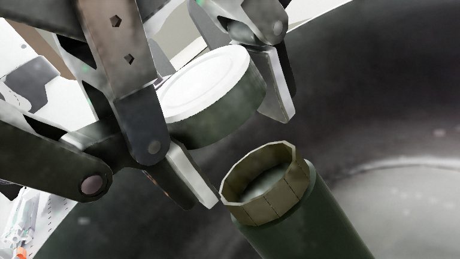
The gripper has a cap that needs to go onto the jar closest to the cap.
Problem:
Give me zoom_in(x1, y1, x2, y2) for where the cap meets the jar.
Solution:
zoom_in(130, 39, 350, 259)
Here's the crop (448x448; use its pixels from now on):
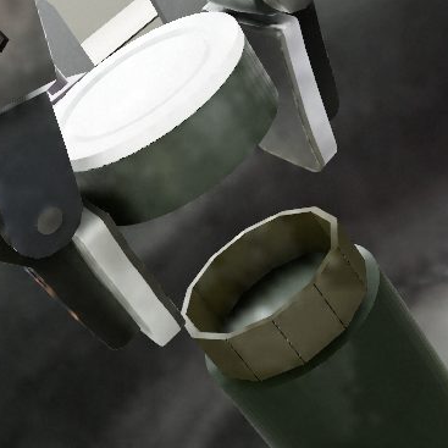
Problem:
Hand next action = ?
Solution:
Swing the cap's upper end 8 degrees away from the viewer, pivoting on its lower end. Move the cap 2.5 mm to the left. Then slide it straight on.
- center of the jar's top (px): (256, 268)
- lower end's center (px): (179, 146)
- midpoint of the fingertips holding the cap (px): (230, 237)
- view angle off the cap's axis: 66 degrees
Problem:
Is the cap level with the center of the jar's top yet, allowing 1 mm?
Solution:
no
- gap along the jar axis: 28.8 mm
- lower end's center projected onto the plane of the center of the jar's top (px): (266, 260)
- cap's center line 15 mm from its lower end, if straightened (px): (129, 79)
